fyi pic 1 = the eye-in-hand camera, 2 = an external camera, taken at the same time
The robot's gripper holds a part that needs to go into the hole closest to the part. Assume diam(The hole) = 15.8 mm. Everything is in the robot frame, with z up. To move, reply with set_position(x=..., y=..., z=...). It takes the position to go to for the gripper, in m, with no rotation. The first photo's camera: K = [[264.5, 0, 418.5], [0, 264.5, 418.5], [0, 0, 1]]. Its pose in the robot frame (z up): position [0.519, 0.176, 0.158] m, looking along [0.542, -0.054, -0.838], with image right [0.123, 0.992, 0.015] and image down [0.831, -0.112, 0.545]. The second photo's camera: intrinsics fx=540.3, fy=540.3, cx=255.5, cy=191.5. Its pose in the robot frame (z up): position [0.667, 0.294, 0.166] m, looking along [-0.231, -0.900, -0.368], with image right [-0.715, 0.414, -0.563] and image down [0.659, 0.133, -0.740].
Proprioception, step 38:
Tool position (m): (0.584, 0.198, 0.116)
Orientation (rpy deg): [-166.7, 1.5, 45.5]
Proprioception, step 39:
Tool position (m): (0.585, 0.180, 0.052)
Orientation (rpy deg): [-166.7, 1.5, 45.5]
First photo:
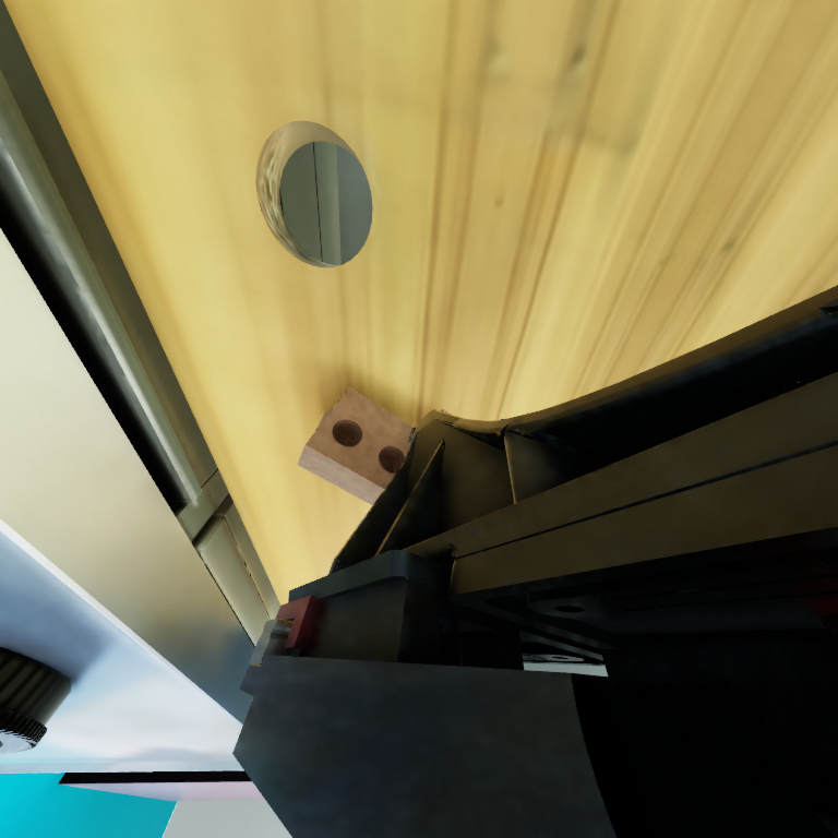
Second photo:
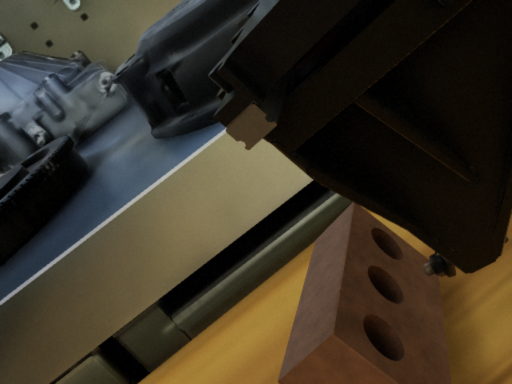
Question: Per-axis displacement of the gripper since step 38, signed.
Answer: (0.001, -0.018, -0.064)
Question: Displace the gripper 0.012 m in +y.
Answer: set_position(x=0.585, y=0.192, z=0.052)
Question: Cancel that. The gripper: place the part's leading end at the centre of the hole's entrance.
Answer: set_position(x=0.595, y=0.169, z=0.051)
